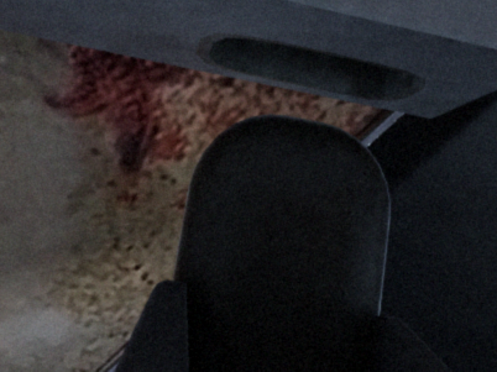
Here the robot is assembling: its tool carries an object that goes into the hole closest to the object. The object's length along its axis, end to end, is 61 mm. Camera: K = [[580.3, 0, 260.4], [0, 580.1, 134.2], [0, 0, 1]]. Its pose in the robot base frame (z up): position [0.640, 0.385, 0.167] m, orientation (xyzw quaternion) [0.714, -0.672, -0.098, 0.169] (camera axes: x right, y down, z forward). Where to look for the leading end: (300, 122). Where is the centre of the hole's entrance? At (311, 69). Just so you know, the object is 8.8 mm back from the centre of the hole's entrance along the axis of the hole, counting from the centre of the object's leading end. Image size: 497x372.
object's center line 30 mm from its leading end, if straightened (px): (271, 336)
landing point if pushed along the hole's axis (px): (308, 65)
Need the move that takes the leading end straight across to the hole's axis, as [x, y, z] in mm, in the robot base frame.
[-1.1, -0.8, -1.5]
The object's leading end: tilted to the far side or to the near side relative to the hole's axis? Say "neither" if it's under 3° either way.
neither
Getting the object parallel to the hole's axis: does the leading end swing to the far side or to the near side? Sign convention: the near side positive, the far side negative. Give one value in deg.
-2
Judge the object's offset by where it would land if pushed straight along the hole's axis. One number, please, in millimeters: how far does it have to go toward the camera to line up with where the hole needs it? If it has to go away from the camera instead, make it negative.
-2 mm
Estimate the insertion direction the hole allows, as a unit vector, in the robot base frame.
[0.82, -0.13, -0.55]
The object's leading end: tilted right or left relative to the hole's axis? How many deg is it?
0°
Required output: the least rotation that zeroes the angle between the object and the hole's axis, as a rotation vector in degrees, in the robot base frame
[0, 2, 0]
